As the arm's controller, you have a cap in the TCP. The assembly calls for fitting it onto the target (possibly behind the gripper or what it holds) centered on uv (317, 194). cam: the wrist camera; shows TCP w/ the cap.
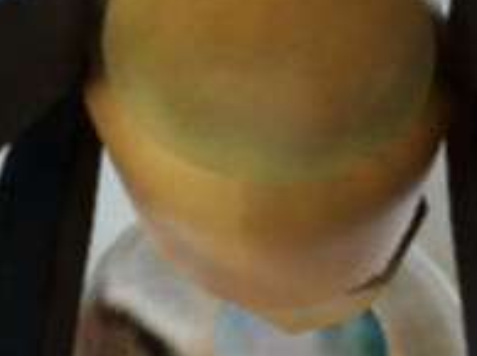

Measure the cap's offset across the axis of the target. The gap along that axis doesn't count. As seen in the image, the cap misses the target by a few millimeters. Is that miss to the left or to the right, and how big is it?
To the left, 5.9 mm
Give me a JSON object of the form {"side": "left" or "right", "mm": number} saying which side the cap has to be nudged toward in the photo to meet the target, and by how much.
{"side": "right", "mm": 5.9}
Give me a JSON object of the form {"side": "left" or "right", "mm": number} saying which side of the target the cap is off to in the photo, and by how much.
{"side": "left", "mm": 5.9}
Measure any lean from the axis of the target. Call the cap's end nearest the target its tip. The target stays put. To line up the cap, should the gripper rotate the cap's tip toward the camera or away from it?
Rotate the tip 4° away from the camera.
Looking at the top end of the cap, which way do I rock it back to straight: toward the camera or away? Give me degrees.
Toward the camera, 4°
